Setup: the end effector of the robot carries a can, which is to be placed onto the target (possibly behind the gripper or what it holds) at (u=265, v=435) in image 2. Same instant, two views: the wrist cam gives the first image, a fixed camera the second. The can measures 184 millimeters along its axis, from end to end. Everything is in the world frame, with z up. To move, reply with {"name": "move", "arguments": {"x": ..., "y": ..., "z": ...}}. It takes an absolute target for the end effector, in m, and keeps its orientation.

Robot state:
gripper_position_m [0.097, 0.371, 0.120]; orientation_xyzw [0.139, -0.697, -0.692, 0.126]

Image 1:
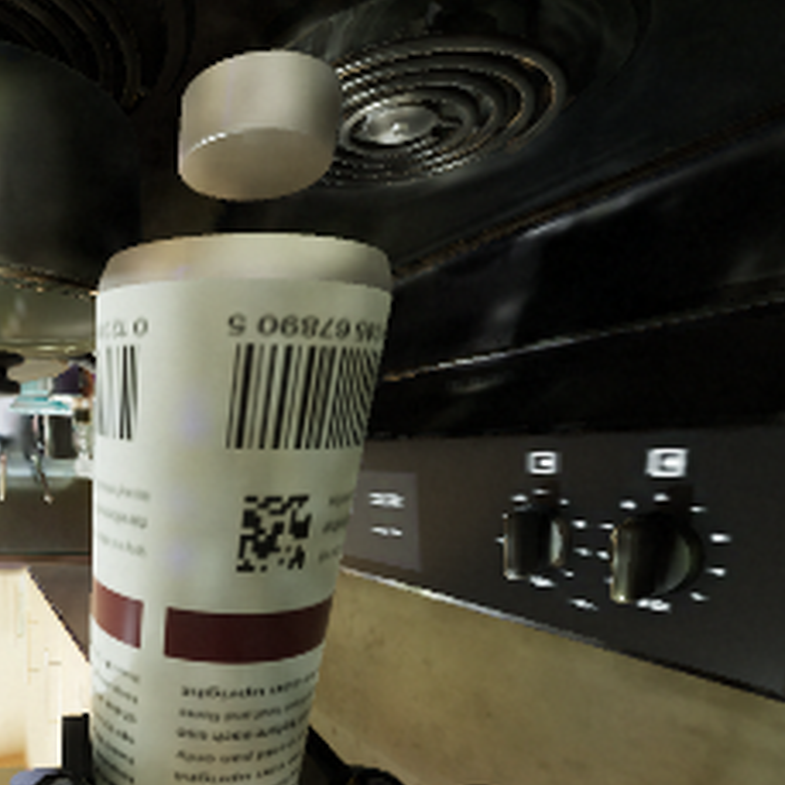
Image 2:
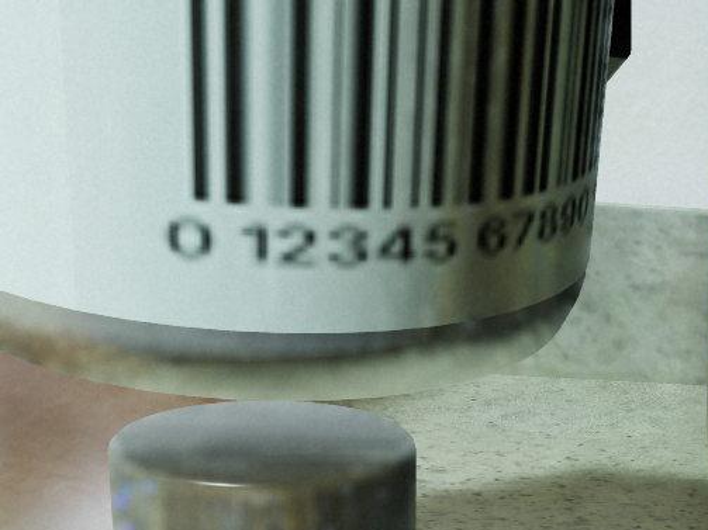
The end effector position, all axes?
[0.097, 0.371, 0.120]
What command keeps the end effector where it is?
{"name": "move", "arguments": {"x": 0.097, "y": 0.371, "z": 0.120}}
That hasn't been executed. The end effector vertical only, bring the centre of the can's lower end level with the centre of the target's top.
{"name": "move", "arguments": {"x": 0.097, "y": 0.371, "z": 0.107}}
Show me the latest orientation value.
[0.139, -0.697, -0.692, 0.126]
